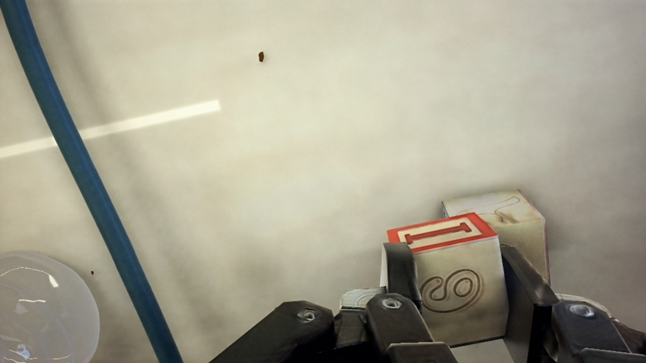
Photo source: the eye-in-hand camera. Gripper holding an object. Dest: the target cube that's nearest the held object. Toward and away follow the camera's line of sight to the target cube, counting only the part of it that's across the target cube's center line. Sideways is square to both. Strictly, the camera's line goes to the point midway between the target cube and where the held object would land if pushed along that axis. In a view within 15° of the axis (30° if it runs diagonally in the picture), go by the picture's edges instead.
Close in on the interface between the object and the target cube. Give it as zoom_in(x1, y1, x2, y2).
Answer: zoom_in(300, 23, 640, 363)
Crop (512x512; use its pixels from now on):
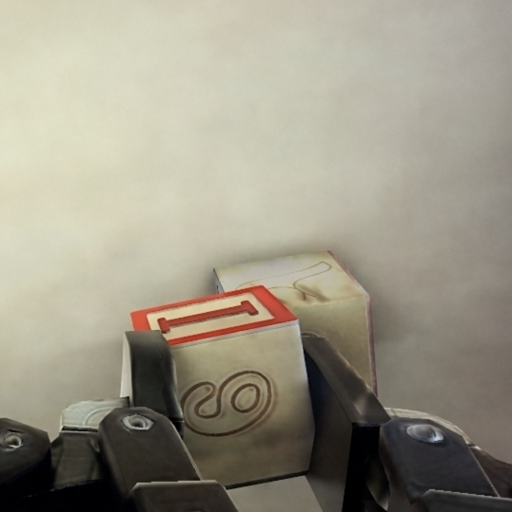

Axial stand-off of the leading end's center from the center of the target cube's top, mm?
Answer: 6 mm

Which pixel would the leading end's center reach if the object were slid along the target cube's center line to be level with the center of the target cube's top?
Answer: [203, 352]

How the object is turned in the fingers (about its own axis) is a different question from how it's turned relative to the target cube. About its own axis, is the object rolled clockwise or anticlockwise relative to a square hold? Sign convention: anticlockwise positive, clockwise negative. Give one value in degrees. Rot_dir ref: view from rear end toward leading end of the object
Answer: 13

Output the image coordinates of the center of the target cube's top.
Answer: [308, 366]

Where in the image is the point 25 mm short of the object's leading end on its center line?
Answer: [229, 404]

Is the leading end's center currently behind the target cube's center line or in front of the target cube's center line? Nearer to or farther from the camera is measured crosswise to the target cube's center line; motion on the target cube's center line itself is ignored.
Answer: in front

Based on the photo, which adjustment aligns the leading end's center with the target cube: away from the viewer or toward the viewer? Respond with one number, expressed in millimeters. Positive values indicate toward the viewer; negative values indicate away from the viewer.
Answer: -14

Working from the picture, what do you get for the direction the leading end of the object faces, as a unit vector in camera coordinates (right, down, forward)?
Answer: [0.04, -0.16, 0.99]

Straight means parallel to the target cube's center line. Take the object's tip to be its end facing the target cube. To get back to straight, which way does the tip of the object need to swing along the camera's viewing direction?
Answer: Toward the camera

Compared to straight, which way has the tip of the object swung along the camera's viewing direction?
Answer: Away from the camera

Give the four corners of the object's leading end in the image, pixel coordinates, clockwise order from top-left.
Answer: [128, 309], [262, 284], [284, 416], [154, 439]

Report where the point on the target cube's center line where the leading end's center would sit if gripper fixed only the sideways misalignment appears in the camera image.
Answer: [315, 377]

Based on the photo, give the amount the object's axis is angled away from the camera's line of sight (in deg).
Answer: 20 deg

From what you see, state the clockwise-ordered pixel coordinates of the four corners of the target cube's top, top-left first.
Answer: [234, 315], [372, 294], [380, 415], [248, 432]

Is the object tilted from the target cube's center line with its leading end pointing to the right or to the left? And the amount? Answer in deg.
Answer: left, 4 deg

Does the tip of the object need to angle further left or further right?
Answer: Further right

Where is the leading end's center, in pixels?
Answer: [207, 363]

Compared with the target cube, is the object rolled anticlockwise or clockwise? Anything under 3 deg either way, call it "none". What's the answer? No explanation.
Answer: none
